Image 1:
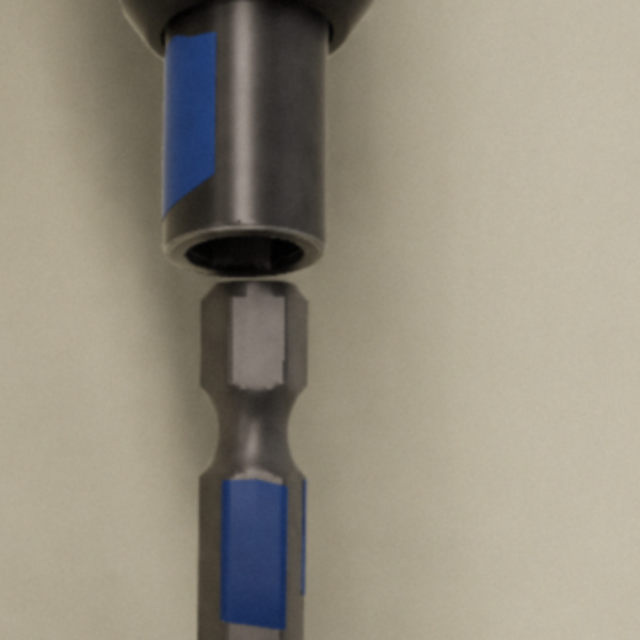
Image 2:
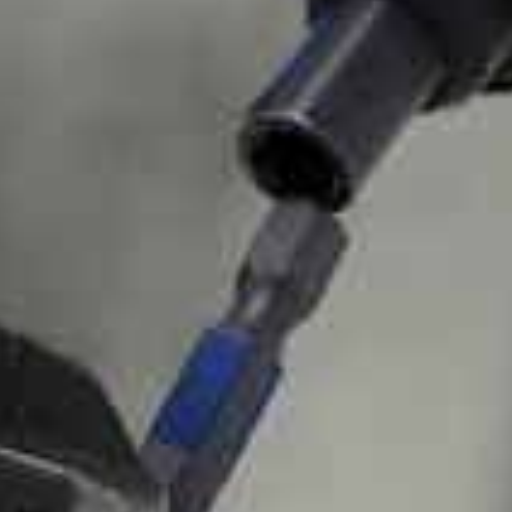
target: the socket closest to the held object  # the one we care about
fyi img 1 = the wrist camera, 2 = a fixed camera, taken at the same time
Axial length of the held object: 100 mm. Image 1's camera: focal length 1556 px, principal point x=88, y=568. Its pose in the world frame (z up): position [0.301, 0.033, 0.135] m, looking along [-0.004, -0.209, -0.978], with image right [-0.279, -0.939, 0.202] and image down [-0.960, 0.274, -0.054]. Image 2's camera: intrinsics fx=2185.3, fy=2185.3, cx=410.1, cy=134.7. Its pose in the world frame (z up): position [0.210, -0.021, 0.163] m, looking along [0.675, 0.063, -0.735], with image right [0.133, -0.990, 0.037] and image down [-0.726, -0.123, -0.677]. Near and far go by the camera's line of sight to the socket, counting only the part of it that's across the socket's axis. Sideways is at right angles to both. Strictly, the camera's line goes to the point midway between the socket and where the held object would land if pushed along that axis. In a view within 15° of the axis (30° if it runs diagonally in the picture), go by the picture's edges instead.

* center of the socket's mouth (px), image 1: x=244, y=254
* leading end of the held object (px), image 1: x=254, y=283
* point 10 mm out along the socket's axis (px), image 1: x=243, y=410
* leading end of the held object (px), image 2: x=313, y=220
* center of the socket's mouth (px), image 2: x=293, y=166
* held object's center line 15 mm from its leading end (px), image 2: x=227, y=383
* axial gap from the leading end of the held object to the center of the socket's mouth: 0.5 mm
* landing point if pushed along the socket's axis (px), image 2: x=316, y=216
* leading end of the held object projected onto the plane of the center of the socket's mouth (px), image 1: x=254, y=276
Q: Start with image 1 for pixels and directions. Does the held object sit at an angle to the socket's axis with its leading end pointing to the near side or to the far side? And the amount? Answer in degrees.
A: 10.7 deg to the near side
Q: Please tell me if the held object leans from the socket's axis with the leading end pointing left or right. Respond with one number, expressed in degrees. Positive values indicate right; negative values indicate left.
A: 0.1
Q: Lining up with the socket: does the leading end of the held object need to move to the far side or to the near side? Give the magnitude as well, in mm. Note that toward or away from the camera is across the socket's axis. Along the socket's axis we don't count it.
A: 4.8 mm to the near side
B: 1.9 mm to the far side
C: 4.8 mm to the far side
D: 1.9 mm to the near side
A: A
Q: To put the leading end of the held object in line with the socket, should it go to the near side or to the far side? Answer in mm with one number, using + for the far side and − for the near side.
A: -4.8
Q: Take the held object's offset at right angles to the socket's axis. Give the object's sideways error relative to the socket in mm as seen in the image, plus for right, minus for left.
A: +0.6 mm
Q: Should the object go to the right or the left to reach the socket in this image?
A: The left
